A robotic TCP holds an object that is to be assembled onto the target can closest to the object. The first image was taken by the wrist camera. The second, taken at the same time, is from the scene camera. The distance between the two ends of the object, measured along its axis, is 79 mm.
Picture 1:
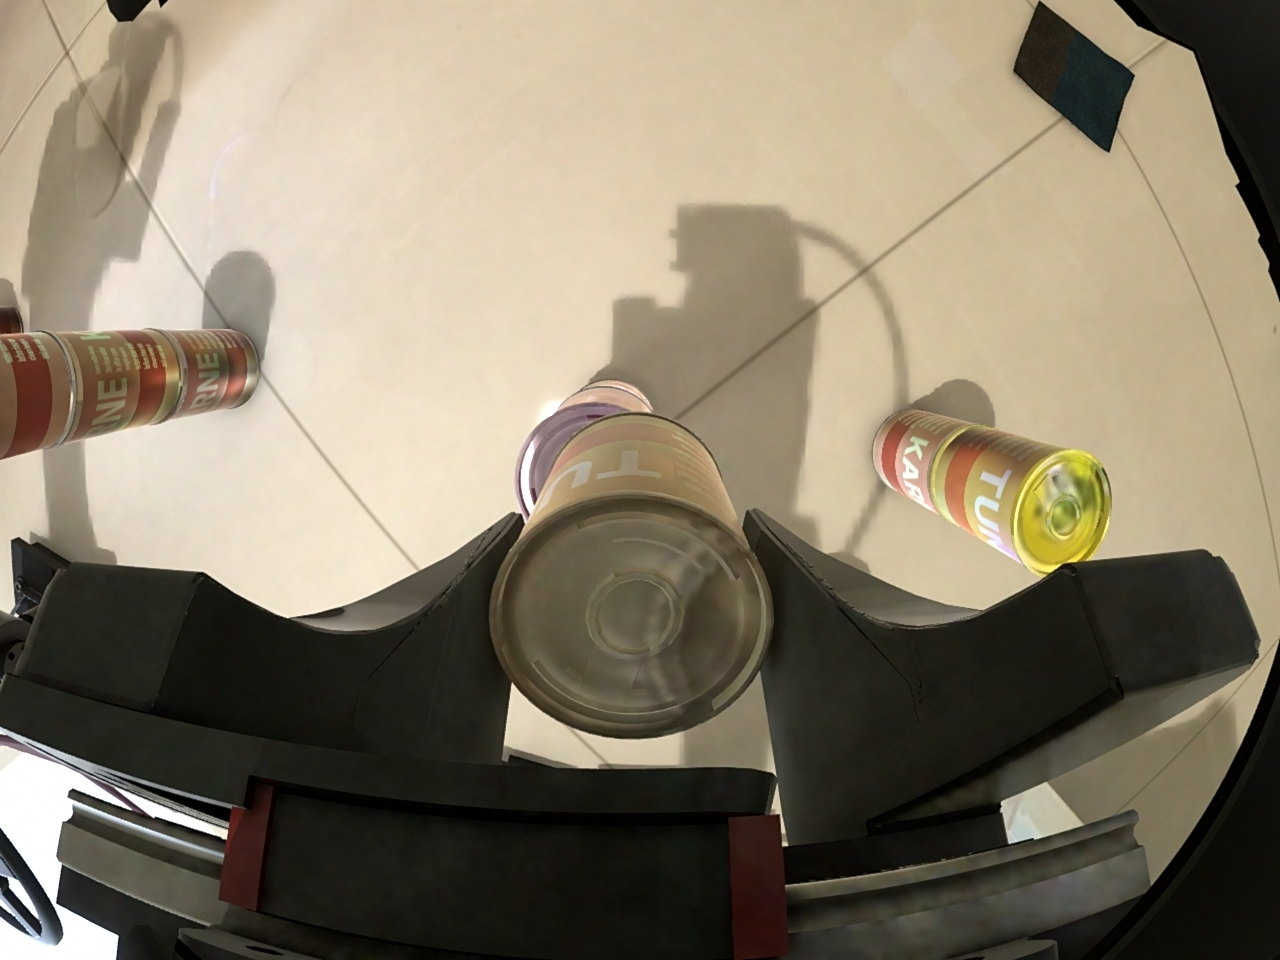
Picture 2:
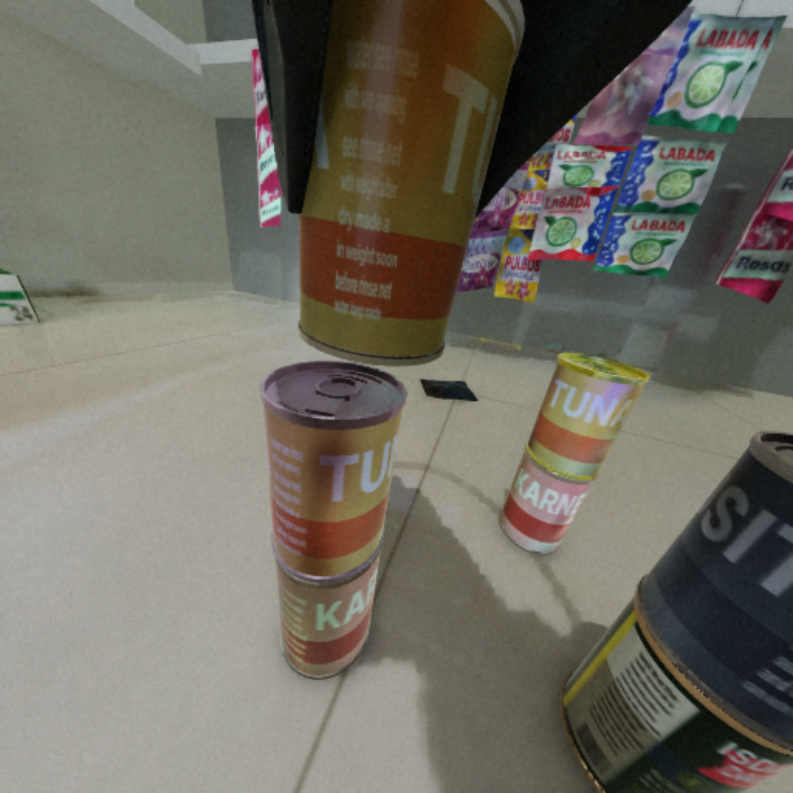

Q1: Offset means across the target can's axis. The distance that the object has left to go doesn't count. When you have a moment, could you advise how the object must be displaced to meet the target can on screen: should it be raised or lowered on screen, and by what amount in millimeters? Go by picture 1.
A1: Raised, 0.7 mm
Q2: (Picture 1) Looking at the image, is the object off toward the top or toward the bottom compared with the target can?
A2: It's off toward the bottom of the image.
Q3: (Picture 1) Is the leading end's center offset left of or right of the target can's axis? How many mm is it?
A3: 13.2 mm right
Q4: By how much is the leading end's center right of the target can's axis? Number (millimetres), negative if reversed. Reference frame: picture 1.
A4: 13.2
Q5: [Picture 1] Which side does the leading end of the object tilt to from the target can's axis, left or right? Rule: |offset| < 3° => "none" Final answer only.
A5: none
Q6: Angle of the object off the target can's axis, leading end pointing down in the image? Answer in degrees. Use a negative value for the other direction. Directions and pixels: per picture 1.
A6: -5
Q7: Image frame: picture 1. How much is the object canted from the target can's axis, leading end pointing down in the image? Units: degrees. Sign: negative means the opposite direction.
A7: -5
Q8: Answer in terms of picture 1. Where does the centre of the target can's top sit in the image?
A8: [594, 483]
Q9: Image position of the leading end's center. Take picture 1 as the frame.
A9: [634, 498]
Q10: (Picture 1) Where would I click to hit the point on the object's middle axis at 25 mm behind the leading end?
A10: [634, 529]
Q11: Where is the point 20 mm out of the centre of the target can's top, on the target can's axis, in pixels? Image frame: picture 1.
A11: [590, 498]
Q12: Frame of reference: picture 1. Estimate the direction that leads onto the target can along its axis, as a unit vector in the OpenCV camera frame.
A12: [-0.01, -0.20, 0.98]
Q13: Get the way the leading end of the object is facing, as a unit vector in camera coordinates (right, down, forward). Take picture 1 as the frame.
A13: [0.00, -0.29, 0.96]
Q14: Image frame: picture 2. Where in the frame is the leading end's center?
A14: [373, 336]
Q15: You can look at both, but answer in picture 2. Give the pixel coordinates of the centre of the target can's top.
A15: [337, 383]
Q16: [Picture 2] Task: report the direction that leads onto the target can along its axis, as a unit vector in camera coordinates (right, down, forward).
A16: [-0.13, 0.90, 0.41]
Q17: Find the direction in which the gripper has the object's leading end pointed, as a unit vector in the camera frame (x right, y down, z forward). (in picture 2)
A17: [-0.16, 0.86, 0.49]
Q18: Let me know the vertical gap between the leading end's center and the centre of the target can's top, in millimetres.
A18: 17.9
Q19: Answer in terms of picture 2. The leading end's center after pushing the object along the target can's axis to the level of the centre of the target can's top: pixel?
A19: [369, 380]
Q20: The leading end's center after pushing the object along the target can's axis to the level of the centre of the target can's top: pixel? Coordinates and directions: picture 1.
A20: [634, 485]
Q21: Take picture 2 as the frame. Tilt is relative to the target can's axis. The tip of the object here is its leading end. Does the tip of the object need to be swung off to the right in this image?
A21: Yes.
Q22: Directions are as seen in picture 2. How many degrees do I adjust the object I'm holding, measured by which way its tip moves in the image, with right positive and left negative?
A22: 2°
